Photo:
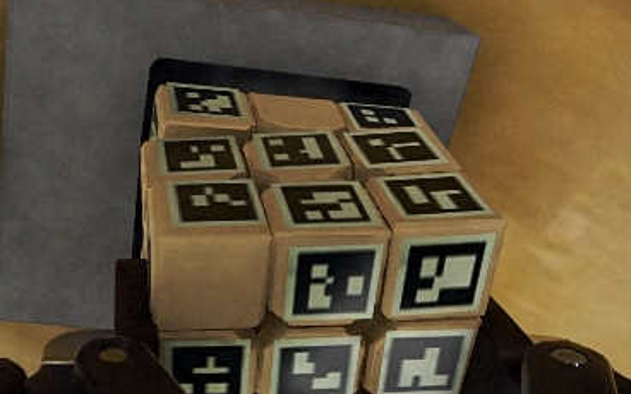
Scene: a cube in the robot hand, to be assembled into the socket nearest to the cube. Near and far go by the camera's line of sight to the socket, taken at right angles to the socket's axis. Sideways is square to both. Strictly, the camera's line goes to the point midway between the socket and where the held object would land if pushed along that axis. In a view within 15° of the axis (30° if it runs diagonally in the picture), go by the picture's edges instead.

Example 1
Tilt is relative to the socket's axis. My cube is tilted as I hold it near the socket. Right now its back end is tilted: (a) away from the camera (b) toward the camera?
a

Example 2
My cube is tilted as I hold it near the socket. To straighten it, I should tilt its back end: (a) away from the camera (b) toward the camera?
b

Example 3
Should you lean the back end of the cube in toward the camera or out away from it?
toward

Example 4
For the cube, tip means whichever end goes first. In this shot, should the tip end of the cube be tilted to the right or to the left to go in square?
It should be tilted to the left.

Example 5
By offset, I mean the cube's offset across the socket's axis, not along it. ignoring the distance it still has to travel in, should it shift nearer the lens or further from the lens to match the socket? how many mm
further from the lens, 0.9 mm

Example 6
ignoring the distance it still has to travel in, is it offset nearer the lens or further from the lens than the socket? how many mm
nearer the lens, 0.9 mm

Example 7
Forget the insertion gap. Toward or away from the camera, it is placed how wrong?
Too much toward the camera
